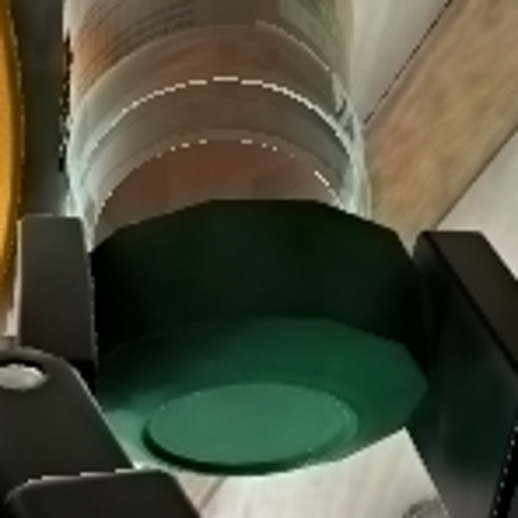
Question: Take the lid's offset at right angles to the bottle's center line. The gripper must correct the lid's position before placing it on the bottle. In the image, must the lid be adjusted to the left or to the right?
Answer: To the left
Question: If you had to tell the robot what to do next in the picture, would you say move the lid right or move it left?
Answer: I'd say move it left.
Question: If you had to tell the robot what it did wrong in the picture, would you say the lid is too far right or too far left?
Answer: I'd say it's too far right.
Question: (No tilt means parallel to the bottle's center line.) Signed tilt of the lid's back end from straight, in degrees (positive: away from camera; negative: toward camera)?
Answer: +24°
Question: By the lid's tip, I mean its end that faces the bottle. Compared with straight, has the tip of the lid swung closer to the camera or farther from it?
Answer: closer
